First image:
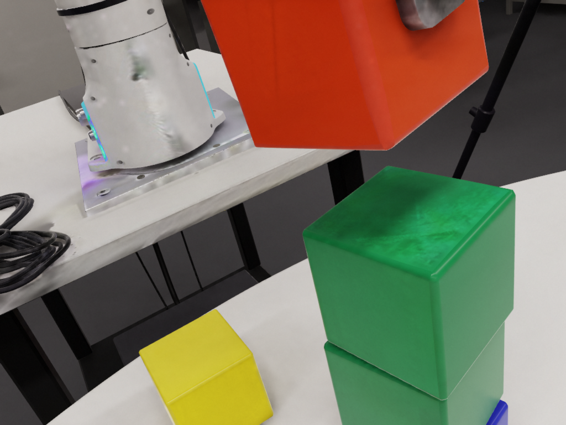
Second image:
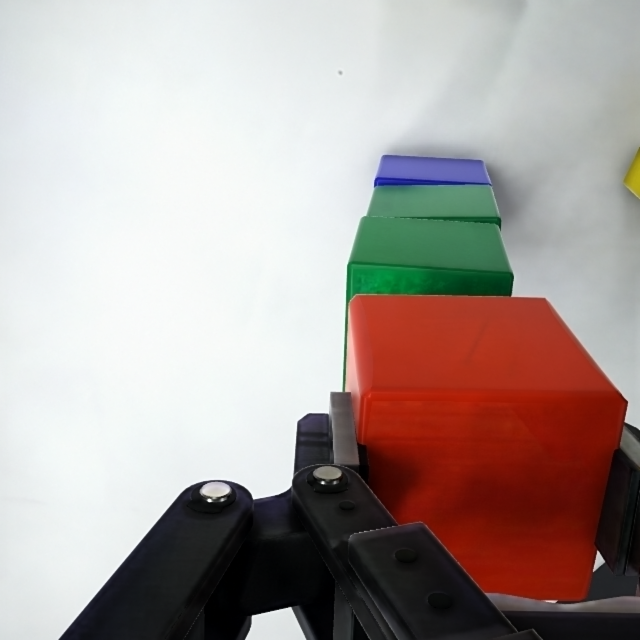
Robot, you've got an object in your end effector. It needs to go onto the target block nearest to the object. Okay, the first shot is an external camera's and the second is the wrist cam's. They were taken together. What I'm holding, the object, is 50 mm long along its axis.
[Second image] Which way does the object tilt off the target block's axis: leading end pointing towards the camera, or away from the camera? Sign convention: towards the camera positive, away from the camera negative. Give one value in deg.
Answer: -0.8

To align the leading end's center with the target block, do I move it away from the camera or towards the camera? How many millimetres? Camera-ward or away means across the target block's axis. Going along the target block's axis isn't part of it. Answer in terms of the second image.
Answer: 6.2 mm away

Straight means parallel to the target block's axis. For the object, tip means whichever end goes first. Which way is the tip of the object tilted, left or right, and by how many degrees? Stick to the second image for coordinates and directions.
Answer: Left, 8.1 degrees

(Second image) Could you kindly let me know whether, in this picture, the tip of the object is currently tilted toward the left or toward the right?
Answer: The tip is tilted toward the left.

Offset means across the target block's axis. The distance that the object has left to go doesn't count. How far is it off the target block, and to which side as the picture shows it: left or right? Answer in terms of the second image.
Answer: 4.8 mm to the right

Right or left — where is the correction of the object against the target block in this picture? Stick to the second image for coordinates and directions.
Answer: Left

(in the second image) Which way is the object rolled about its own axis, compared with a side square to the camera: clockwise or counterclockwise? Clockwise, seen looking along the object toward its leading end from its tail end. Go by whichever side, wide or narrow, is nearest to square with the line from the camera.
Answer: Clockwise

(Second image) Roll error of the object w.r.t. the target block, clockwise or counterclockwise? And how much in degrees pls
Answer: 0.0°
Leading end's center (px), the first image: (368, 111)
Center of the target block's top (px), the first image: (405, 210)
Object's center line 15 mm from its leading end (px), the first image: (354, 59)
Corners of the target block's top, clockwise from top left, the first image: (298, 230), (386, 163), (517, 188), (433, 277)
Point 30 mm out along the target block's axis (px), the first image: (396, 122)
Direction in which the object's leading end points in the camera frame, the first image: [0.33, 0.85, 0.42]
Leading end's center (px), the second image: (441, 383)
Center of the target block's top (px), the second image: (423, 343)
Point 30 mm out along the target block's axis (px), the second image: (423, 392)
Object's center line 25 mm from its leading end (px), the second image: (459, 435)
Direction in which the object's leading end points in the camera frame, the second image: [-0.01, -0.39, 0.92]
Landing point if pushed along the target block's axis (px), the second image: (439, 325)
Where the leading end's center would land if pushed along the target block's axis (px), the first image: (383, 217)

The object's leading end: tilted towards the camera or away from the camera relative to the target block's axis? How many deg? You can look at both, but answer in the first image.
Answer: 3.6° towards

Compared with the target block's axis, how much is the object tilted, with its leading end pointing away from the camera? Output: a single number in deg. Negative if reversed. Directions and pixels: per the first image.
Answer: -3.6
